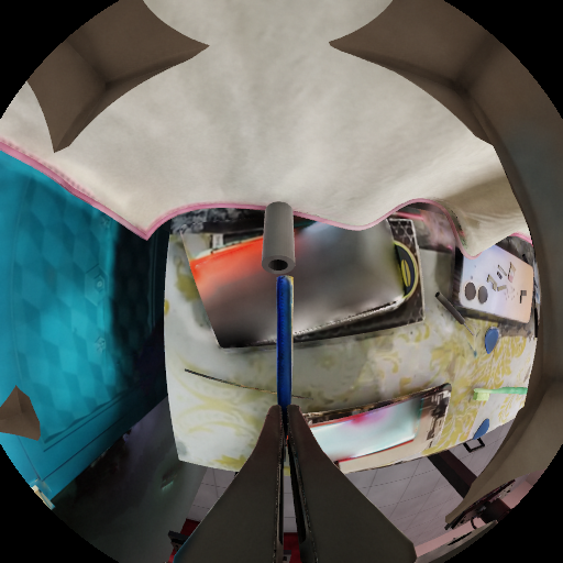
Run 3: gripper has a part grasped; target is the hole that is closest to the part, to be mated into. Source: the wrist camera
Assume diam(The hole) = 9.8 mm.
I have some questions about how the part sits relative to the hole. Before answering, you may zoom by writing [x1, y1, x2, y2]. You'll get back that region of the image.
[220, 240, 330, 350]
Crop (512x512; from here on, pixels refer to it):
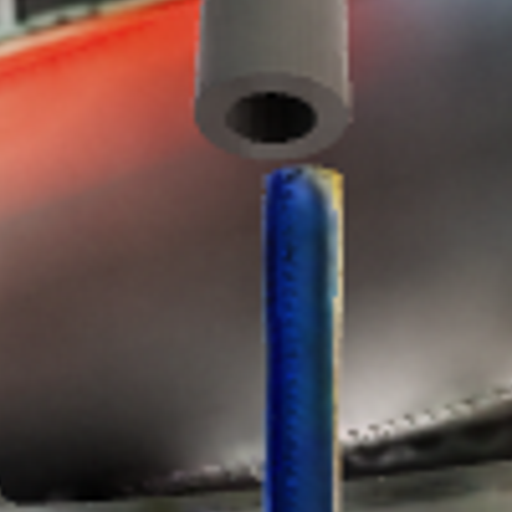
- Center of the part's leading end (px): (302, 179)
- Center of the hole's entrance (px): (271, 119)
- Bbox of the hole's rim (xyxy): [226, 92, 316, 143]
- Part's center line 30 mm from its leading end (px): (301, 468)
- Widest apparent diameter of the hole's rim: 90 px
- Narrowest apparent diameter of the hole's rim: 51 px
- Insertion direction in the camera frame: [0.00, -0.86, 0.51]
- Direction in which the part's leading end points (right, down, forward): [0.01, -0.94, 0.33]
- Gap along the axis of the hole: 8 mm
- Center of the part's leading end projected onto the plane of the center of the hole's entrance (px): (302, 118)
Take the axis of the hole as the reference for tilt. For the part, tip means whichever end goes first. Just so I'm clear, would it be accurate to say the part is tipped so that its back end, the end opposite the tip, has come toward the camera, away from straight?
No
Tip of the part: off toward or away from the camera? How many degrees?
Toward, 11°
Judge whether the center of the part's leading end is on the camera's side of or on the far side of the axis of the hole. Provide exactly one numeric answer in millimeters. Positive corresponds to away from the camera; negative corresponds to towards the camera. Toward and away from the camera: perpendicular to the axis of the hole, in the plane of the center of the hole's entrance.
0
